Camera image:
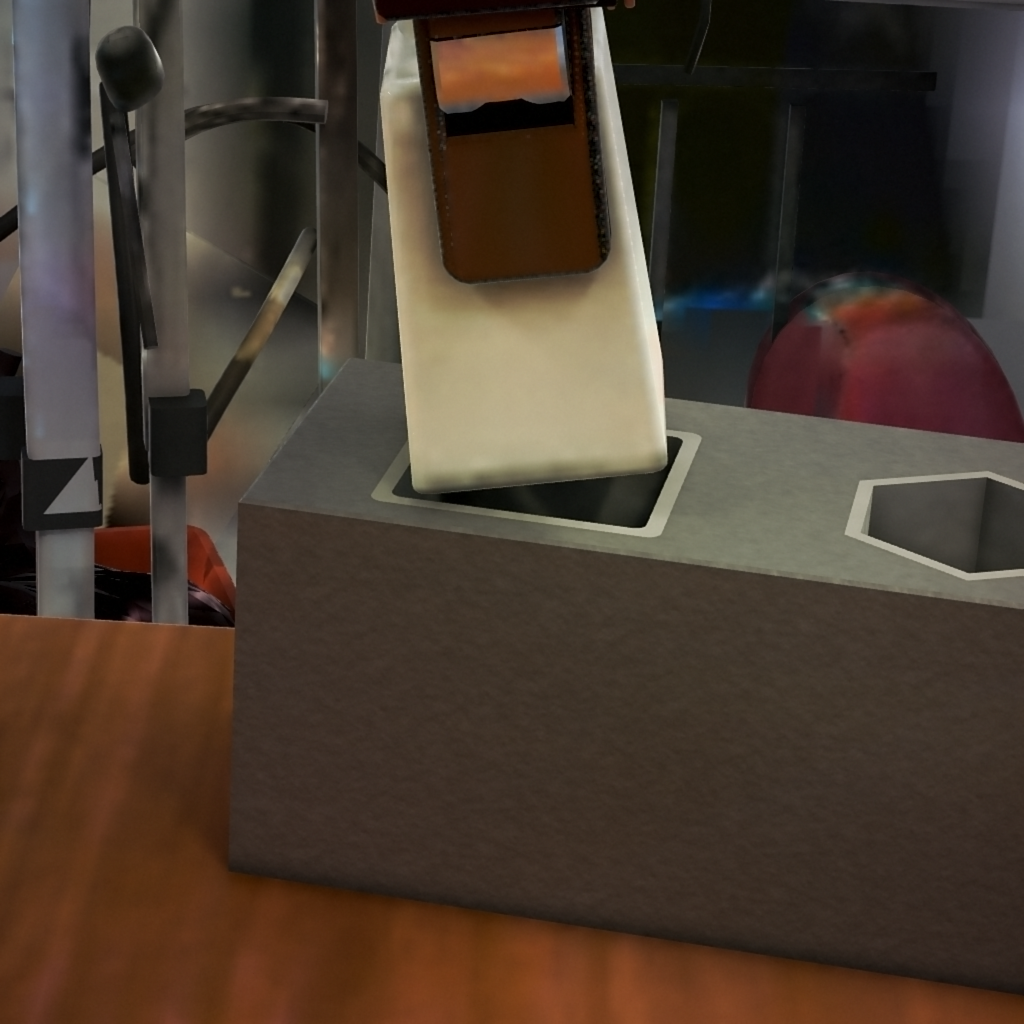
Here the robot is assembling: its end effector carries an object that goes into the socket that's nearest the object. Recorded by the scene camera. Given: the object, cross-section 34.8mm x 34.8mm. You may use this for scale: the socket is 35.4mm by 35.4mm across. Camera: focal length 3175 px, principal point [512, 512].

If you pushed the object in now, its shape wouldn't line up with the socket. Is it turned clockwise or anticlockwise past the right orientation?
It's turned anticlockwise past it.

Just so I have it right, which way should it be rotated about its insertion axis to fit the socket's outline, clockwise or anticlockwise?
Clockwise

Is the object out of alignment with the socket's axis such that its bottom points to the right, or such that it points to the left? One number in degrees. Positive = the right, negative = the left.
10

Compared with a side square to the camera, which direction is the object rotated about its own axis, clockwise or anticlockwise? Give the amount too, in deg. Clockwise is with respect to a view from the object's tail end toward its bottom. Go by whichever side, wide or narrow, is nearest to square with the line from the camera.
clockwise, 4 deg

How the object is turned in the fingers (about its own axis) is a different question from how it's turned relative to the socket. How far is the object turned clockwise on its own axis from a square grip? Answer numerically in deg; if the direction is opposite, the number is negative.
1

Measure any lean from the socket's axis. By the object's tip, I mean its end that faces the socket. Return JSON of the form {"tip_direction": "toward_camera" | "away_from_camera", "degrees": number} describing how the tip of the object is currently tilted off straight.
{"tip_direction": "away_from_camera", "degrees": 5}

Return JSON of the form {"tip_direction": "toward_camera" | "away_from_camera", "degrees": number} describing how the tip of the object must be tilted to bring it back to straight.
{"tip_direction": "toward_camera", "degrees": 5}
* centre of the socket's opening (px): [541, 465]
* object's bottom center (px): [542, 430]
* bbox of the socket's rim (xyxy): [389, 407, 684, 529]
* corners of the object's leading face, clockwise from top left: [425, 389], [663, 365], [668, 474], [413, 499]
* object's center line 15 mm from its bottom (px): [529, 333]
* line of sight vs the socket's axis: 68 deg
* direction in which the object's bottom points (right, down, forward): [0.12, 0.88, 0.46]
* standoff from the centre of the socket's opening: 5 mm
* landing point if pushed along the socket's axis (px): [540, 464]
